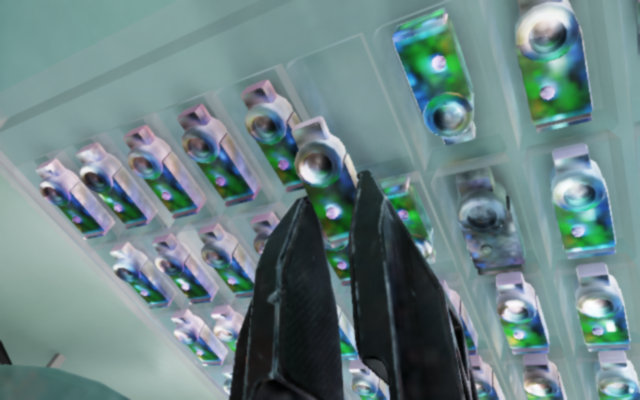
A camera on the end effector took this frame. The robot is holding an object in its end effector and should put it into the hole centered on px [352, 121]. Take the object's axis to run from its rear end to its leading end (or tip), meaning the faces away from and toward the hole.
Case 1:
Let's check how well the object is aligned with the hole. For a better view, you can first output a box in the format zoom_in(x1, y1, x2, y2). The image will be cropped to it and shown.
zoom_in(160, 0, 540, 380)
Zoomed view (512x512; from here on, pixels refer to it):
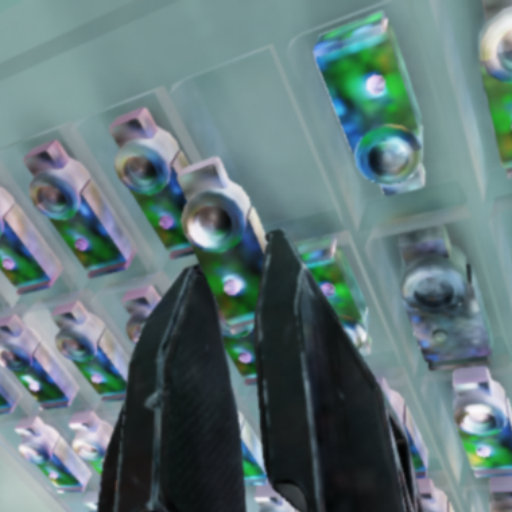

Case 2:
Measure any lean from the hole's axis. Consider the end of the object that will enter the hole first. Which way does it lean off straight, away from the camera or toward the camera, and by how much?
Away from the camera, 15.2°

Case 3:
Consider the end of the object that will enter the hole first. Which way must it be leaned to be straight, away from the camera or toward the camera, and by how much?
Toward the camera, 15.2°

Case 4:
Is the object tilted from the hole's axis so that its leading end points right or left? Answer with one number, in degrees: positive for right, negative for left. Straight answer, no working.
0.0

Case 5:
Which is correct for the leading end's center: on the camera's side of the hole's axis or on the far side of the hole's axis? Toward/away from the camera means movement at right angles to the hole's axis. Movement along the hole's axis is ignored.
far side

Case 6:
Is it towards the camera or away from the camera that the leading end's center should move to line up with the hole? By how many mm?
12 mm towards

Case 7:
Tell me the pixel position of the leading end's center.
(233, 237)

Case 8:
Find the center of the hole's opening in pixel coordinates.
(259, 164)

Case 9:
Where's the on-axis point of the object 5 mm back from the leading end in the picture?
(229, 247)

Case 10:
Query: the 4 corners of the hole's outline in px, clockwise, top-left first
(164, 87), (269, 47), (346, 234), (251, 255)

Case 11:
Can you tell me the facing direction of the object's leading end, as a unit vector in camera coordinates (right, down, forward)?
[0.17, -0.42, 0.89]

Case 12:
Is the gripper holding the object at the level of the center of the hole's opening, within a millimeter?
no

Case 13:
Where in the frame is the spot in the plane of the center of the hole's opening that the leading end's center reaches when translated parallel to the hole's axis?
(243, 212)
